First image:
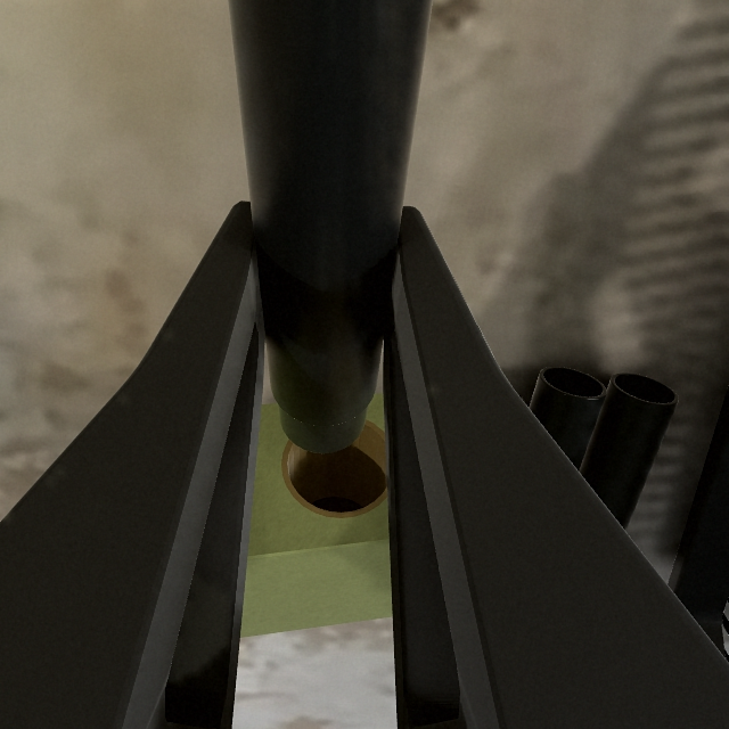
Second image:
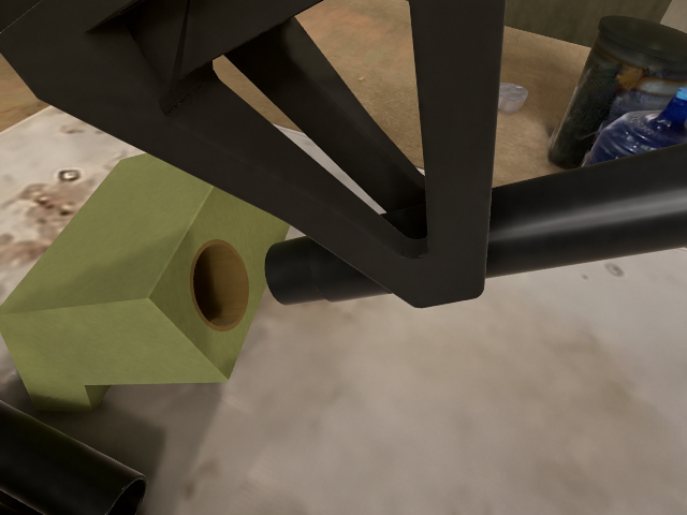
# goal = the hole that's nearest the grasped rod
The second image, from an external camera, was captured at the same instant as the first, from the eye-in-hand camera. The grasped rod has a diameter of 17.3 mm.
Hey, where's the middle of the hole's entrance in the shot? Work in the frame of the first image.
(340, 463)
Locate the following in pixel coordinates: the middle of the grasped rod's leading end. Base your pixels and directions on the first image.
(323, 414)
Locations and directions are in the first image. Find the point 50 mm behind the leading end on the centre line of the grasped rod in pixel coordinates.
(326, 219)
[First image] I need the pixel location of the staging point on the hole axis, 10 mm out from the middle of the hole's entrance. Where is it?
(342, 437)
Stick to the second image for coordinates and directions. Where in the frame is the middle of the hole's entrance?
(221, 285)
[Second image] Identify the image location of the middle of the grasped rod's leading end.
(283, 273)
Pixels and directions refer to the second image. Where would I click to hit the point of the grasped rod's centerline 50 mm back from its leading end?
(493, 232)
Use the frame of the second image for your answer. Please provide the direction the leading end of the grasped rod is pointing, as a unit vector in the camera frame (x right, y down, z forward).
[-0.88, 0.18, 0.44]
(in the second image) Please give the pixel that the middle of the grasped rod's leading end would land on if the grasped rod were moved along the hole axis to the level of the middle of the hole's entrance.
(230, 280)
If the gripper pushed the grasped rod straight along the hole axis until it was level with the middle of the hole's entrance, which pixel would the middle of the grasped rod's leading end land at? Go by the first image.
(321, 455)
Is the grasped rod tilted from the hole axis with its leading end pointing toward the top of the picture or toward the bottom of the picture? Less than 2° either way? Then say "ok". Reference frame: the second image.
down
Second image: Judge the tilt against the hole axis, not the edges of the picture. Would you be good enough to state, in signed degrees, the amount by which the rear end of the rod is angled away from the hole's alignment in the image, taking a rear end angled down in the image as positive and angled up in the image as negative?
-4°
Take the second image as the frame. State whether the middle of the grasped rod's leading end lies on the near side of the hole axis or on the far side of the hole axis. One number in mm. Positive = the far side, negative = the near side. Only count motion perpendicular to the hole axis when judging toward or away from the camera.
3.8
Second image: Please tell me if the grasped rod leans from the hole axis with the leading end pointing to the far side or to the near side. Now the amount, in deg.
far side, 2°
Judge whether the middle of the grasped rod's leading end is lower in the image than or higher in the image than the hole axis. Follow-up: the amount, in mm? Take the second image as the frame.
higher, 0.9 mm
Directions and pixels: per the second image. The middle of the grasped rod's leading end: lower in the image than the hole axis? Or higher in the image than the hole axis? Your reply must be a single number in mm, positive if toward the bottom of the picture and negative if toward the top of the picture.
-0.9
